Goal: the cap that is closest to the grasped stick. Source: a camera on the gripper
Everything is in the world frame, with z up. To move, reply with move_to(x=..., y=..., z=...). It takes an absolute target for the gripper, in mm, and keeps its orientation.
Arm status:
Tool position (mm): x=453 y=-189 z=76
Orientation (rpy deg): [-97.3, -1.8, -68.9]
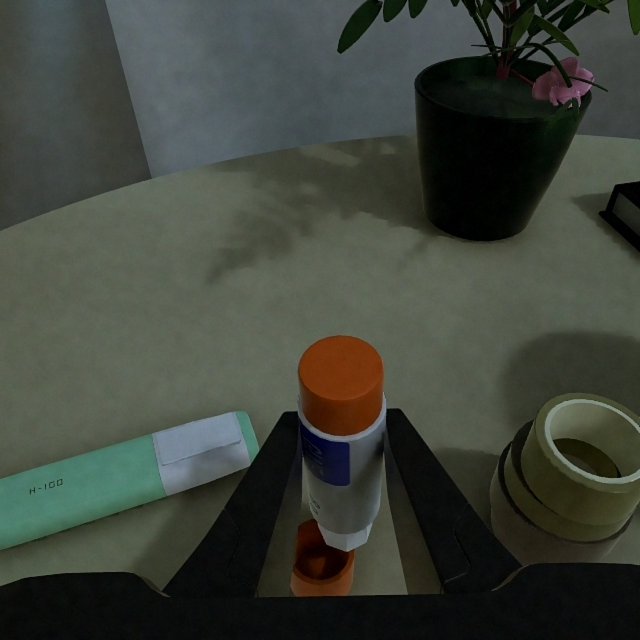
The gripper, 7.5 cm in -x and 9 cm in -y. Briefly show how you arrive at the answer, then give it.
Now at x=453 y=-189 z=76
Move by x=-75 y=-90 z=0
x: 453 - 75 = 378
y: -189 - 90 = -279
z: 76 + 0 = 76
Answer: move_to(x=378, y=-279, z=76)
